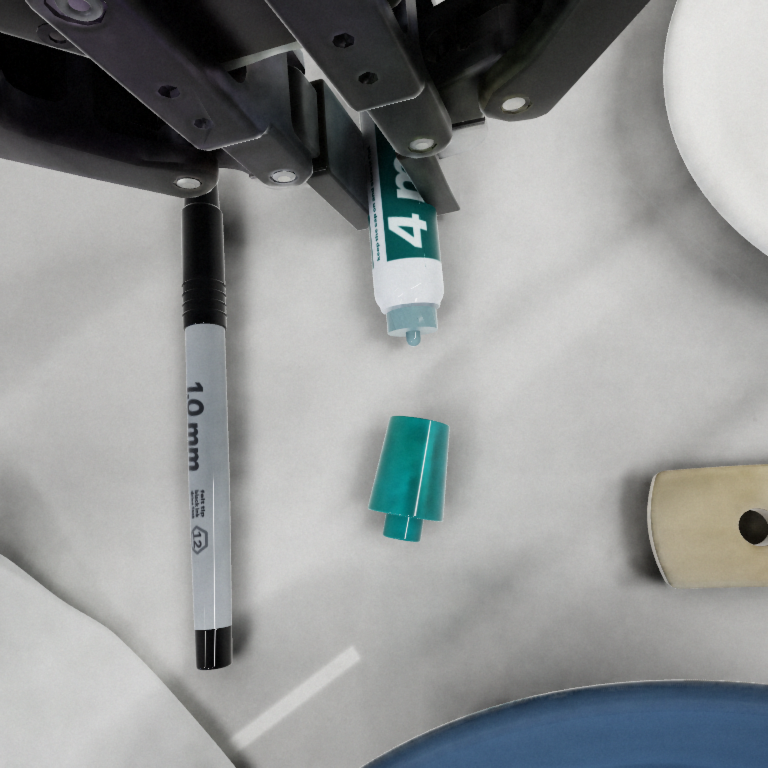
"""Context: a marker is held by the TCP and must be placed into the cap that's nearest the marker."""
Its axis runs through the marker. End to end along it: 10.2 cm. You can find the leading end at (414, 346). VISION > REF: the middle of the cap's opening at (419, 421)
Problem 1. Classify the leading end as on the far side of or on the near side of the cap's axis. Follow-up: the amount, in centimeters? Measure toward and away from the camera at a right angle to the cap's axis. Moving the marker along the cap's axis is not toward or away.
0.07 cm to the far side

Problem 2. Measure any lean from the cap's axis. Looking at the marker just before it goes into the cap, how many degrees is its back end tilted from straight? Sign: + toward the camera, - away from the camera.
+4.7°

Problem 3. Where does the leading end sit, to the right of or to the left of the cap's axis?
left

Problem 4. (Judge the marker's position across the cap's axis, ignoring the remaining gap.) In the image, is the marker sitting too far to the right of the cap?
No

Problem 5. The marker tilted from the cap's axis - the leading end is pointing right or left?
right

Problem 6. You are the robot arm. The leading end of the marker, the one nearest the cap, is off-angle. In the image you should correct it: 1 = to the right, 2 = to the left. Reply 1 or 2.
2
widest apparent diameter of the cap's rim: 55 px
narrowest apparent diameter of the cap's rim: 7 px
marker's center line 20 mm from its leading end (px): (407, 268)
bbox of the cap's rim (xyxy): [392, 416, 446, 426]
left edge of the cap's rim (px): (392, 417)
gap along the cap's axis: 1.84 cm
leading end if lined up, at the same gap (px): (431, 348)
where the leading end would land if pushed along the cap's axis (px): (402, 419)
